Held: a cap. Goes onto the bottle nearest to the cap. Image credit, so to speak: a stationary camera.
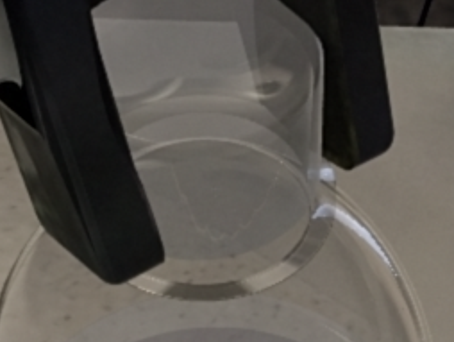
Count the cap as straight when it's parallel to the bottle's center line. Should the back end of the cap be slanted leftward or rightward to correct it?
It should be slanted rightward.
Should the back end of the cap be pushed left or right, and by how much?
Right, 1.7°
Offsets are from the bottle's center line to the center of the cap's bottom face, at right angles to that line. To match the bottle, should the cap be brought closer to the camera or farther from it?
Closer
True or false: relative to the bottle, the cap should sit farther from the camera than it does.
False
